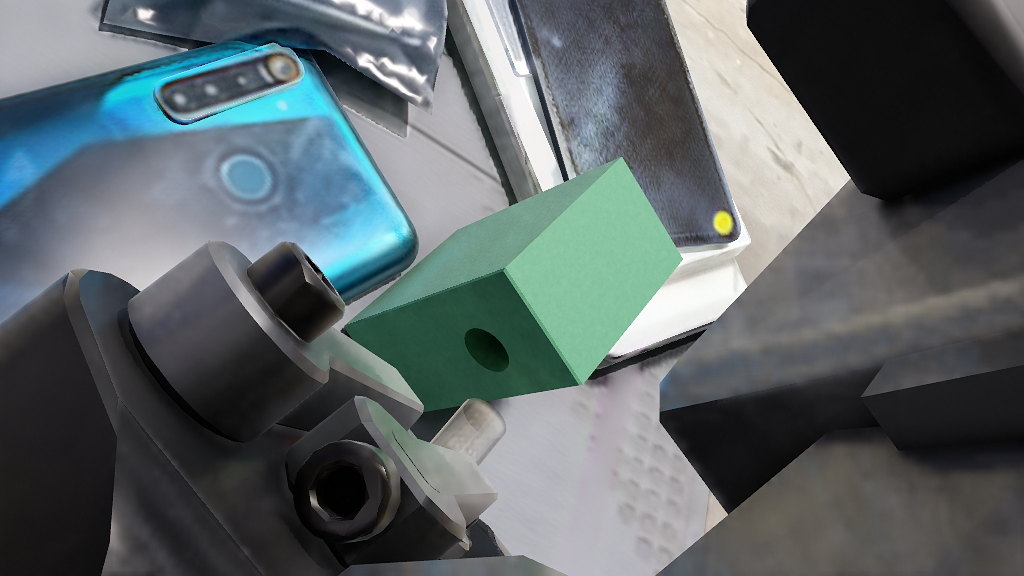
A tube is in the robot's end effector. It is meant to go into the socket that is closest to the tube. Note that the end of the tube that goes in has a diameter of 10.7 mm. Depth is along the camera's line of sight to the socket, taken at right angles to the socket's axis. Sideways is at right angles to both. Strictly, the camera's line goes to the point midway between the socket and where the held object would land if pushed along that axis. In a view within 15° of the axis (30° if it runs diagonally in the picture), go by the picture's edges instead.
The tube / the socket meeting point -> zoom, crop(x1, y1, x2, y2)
crop(460, 300, 630, 470)
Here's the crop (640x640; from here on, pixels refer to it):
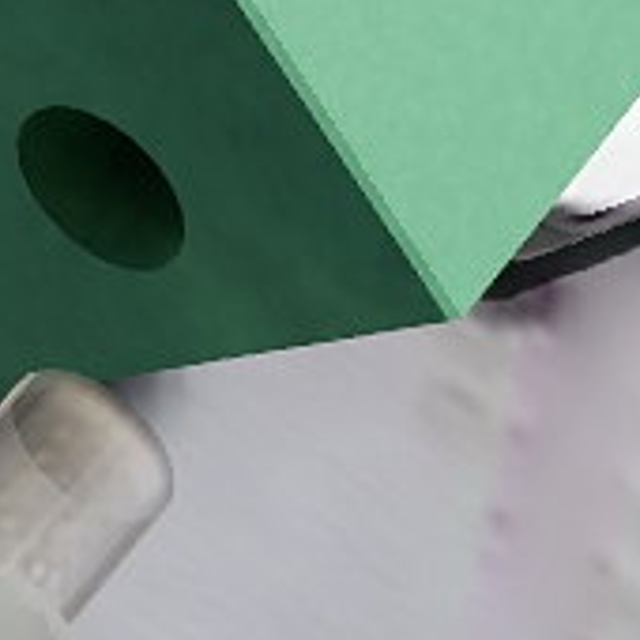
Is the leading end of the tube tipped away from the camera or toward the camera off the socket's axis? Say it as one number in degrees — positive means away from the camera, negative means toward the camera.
+4
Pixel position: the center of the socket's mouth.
(99, 189)
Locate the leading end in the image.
(92, 446)
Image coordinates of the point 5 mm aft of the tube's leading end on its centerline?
(43, 504)
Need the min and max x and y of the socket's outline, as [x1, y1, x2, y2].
[17, 106, 184, 270]
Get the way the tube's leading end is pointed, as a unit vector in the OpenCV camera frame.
[0.51, -0.53, 0.67]
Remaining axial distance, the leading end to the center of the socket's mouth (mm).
13 mm
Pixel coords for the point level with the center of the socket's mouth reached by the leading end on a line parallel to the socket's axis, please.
(224, 297)
